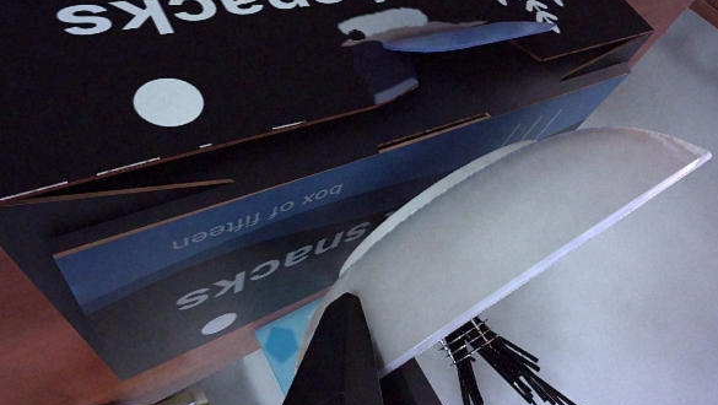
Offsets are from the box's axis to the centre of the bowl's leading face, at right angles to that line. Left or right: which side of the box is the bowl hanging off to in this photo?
right
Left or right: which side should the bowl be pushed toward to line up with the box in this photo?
left
